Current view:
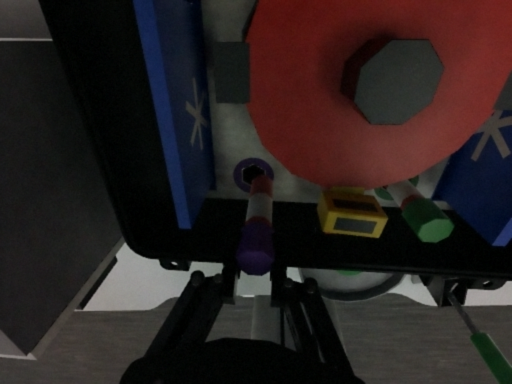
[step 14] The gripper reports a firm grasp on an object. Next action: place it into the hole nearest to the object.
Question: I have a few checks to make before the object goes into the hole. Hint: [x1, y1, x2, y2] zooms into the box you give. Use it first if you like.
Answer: [200, 140, 300, 240]
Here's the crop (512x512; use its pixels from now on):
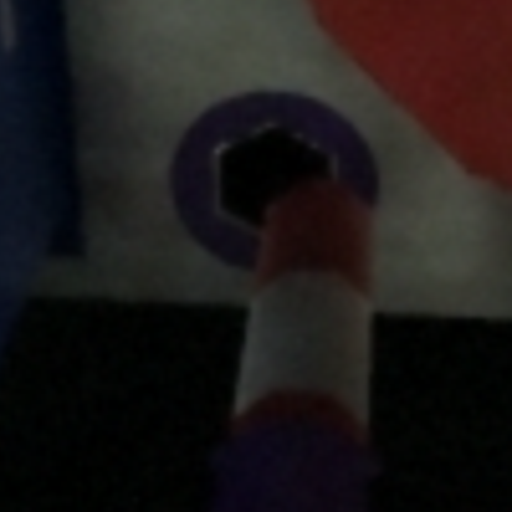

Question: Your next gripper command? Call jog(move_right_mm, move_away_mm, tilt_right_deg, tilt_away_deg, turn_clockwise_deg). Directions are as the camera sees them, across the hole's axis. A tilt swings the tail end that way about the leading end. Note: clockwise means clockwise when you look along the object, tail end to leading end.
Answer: jog(-7.7, 2.5, 0, -2, 0)
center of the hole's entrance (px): x=273, y=187
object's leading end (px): x=322, y=197
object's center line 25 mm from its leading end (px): x=313, y=290
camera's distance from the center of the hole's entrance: 19.7 cm
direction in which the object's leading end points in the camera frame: [0.07, -0.55, 0.83]
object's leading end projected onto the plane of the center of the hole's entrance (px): x=324, y=179
